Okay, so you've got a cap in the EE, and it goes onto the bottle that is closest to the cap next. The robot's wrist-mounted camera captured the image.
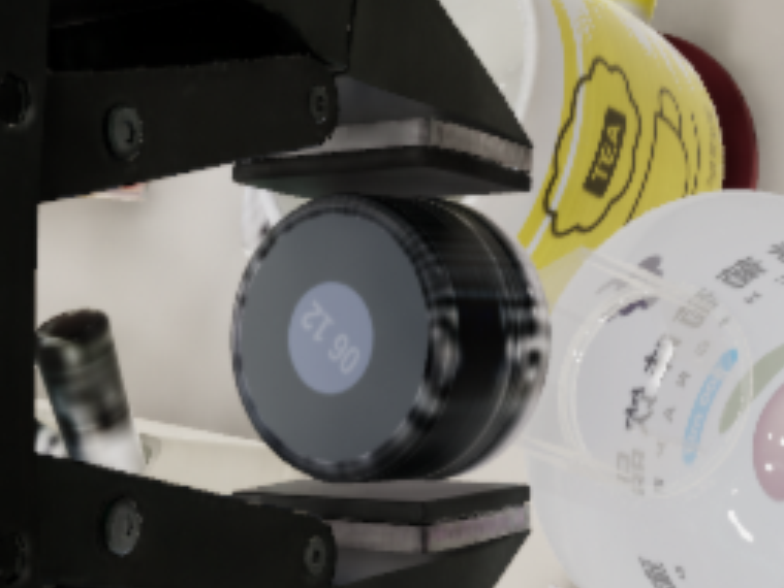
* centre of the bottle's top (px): (573, 357)
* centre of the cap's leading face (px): (435, 339)
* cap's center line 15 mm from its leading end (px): (359, 337)
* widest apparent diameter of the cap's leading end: 279 px
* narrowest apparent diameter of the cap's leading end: 224 px
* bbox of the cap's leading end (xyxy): [327, 200, 553, 479]
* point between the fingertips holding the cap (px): (426, 339)
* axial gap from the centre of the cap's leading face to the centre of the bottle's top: 8.8 mm
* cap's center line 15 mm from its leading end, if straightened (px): (352, 309)
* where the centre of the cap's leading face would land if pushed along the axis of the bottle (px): (478, 355)
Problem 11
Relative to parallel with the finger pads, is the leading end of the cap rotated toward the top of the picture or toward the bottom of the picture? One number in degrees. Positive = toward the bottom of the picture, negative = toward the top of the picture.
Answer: 0
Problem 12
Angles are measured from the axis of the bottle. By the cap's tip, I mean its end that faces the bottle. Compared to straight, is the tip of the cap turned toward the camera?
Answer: No
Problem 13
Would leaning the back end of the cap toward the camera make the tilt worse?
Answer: Yes
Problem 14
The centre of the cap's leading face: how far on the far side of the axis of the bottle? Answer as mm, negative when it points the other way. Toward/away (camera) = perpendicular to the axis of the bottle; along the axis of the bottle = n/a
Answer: +13.5
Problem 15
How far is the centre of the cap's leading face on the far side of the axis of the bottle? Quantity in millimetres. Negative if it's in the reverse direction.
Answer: +13.5
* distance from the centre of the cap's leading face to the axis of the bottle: 14.0 mm
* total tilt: 13°
